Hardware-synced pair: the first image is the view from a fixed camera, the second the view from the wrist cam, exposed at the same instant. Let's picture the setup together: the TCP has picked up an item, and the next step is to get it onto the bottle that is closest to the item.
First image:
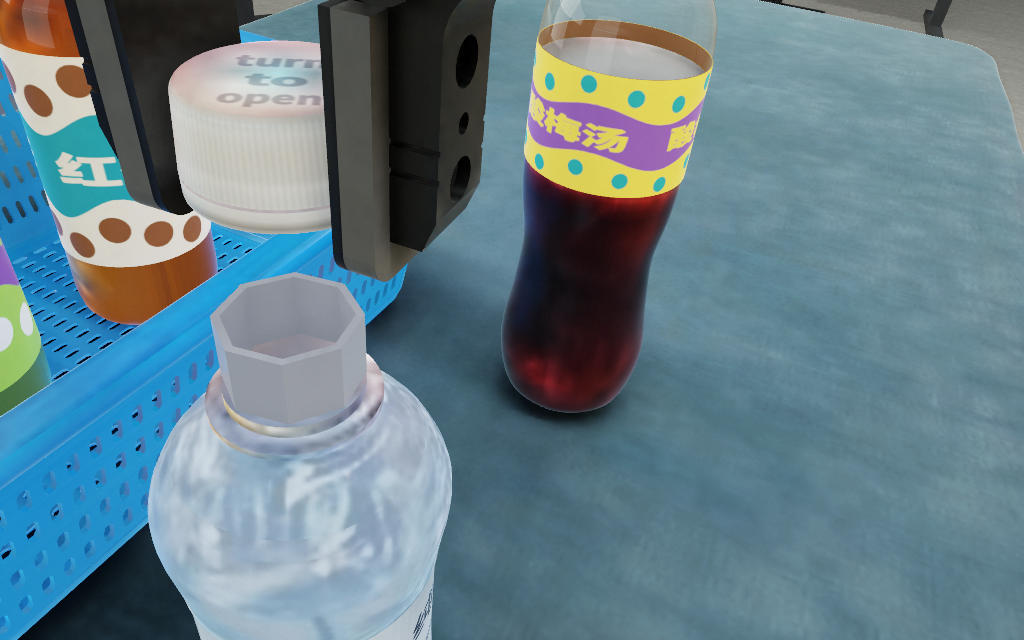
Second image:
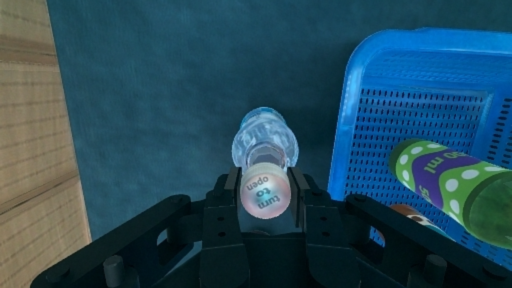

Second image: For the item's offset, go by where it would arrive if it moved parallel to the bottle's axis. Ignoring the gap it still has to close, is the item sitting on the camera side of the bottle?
No
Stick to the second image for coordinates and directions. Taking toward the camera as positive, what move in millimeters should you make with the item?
2.1 mm
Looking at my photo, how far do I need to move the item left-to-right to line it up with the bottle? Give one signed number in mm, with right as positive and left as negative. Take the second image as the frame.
+1.8 mm
